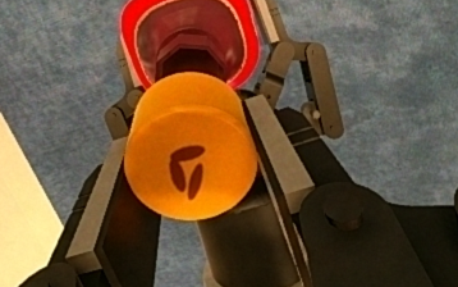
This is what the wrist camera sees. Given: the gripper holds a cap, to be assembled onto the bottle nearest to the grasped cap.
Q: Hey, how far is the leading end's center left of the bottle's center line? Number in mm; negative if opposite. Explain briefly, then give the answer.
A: Leading end at [190, 123], bottle at [191, 79]
Gap along the axis ≈ 18.7 mm
Pushed straight on, it lands at [190, 95]
Its miss has a component of 1.0 px left
Scale that way ≈ 3.05 px/mm
Offset = 1.0 / 3.05 = 0.3 mm
Answer: +0.3

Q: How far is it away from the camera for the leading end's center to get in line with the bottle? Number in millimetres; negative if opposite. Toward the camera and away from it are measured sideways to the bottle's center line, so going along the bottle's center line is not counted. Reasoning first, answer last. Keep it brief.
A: Leading end at [190, 123], bottle at [191, 79]
Gap along the axis ≈ 18.7 mm
Pushed straight on, it lands at [190, 95]
Its miss has a component of 15.8 px farther from the camera
Scale that way ≈ 2.88 px/mm
Offset = 15.8 / 2.88 = 5.5 mm
Answer: -5.5
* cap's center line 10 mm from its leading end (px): [190, 146]
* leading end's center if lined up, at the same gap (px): [191, 104]
